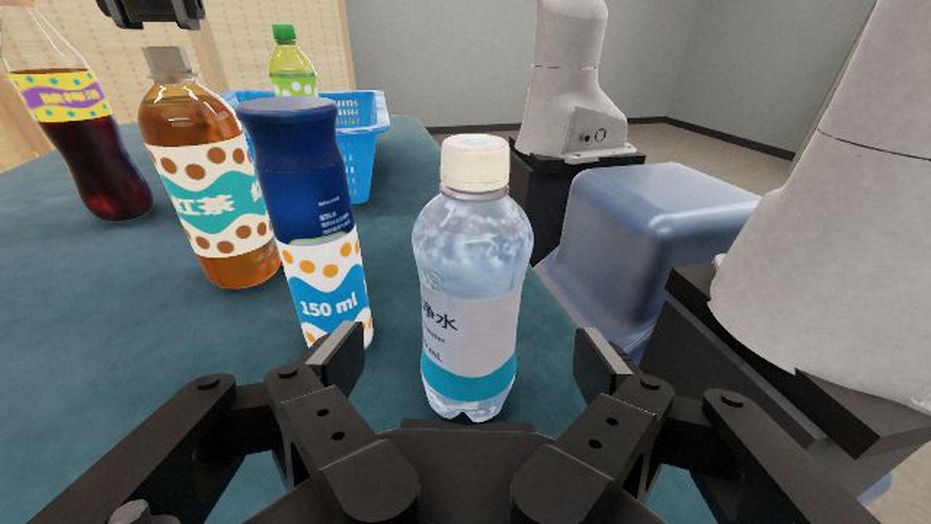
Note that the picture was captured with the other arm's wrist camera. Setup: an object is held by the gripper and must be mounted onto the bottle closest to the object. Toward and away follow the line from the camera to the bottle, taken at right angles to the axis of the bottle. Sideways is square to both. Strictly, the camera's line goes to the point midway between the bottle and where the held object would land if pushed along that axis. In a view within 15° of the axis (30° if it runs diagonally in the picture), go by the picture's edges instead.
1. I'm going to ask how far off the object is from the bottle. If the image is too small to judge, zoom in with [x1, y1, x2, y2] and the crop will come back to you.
[90, 0, 240, 150]
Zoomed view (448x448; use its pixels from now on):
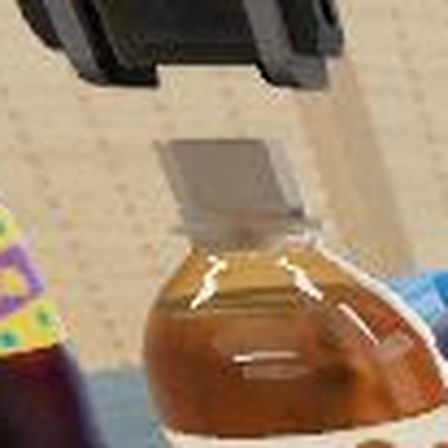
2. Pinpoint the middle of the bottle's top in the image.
[217, 139]
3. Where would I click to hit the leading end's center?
[203, 64]
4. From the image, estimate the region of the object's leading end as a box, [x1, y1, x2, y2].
[120, 62, 281, 66]
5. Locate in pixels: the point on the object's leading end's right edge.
[282, 64]
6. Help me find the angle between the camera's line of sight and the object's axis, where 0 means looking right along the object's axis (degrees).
89
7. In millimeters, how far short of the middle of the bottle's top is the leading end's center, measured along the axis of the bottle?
14.6 mm
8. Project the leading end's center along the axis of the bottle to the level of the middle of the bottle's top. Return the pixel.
[231, 139]
